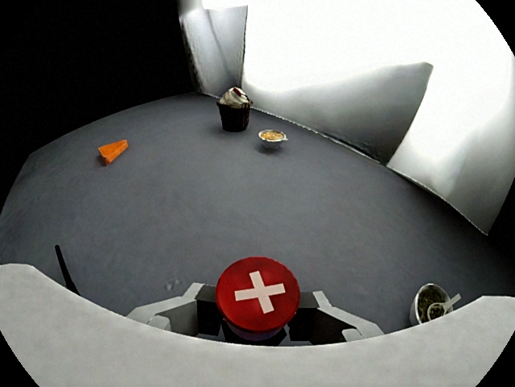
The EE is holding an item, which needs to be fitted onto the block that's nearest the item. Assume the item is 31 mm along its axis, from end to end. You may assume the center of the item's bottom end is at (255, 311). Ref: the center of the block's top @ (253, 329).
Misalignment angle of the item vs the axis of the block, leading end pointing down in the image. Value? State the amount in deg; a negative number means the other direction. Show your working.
Leading end at (255, 311)
30 mm back along its center line: (258, 292)
If it were straight, that would be at (258, 289)
The difference has a component of 3.2 px down in the image
At about 2.47 px/mm, that's 3.2 / 2.47 = 1.3 mm
Its back end leans asin(1.3 / 30) = 2° that way, so its leading end points up in the image
=> -2
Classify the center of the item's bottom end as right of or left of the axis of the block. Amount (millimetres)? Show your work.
Leading end at (255, 311), block at (253, 329)
Gap along the axis ≈ 2.4 mm
Pushed straight on, it lands at (255, 312)
Its miss has a component of 2.2 px right
Scale that way ≈ 2.04 px/mm
Offset = 2.2 / 2.04 = 1.1 mm
=> 1.1 mm right
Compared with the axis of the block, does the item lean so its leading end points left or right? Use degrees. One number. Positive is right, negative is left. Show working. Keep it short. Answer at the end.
Leading end at (255, 311)
30 mm back along its center line: (258, 292)
If it were straight, that would be at (258, 289)
The difference has a component of 0.0 px left
At about 2.77 px/mm, that's 0.0 / 2.77 = 0.0 mm
Its back end leans asin(0.0 / 30) = 0° that way
=> 0
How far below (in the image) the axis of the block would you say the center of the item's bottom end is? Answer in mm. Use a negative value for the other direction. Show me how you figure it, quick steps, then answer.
Leading end at (255, 311), block at (253, 329)
Gap along the axis ≈ 2.4 mm
Pushed straight on, it lands at (255, 312)
Its miss has a component of 16.9 px up in the image
Scale that way ≈ 1.86 px/mm
Offset = 16.9 / 1.86 = 9.1 mm
=> -9.1
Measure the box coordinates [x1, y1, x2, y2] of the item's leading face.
[224, 283, 287, 340]
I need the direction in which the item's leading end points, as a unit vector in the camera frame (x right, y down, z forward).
[-0.03, 0.73, 0.68]
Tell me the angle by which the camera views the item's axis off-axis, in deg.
14
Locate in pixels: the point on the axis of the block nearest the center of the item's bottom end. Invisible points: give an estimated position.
(253, 328)
